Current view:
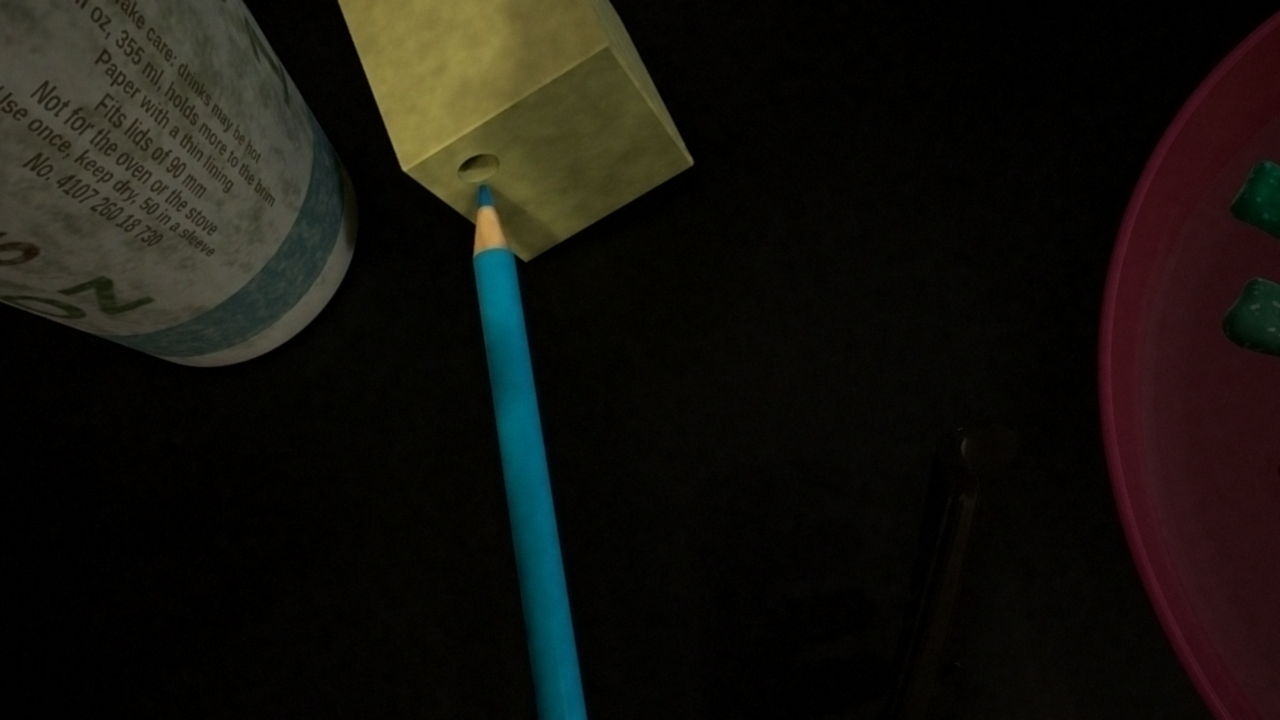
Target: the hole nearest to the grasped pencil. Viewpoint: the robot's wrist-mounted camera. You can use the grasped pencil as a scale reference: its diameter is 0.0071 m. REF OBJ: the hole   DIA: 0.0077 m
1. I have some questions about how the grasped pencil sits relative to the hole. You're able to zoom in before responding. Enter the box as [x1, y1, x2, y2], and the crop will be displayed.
[440, 130, 650, 340]
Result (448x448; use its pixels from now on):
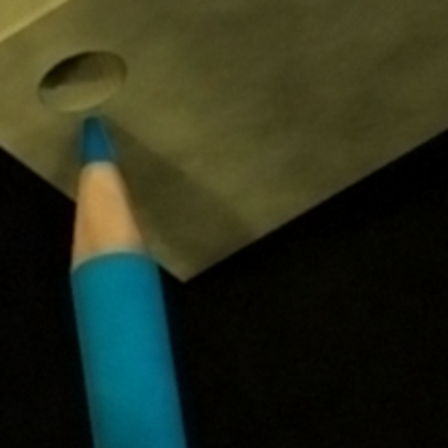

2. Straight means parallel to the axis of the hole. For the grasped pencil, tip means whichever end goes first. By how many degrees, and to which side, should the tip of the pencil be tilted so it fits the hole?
12° to the left

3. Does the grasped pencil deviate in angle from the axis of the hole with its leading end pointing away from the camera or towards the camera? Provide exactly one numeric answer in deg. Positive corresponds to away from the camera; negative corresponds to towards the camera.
-2

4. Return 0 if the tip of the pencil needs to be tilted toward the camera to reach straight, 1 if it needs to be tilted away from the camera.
1

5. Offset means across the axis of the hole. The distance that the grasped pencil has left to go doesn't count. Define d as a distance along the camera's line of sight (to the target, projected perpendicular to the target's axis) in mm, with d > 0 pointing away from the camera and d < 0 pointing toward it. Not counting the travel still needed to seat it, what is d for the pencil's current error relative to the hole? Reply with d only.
4.1

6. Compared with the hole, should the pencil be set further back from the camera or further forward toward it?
Further forward
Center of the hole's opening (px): (82, 81)
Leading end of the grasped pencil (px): (91, 117)
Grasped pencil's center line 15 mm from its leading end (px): (115, 276)
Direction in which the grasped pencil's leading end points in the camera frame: [-0.18, -0.92, 0.34]

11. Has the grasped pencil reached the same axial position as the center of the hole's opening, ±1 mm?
Yes
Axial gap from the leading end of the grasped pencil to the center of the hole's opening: 0.7 mm
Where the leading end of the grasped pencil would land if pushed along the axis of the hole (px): (88, 110)
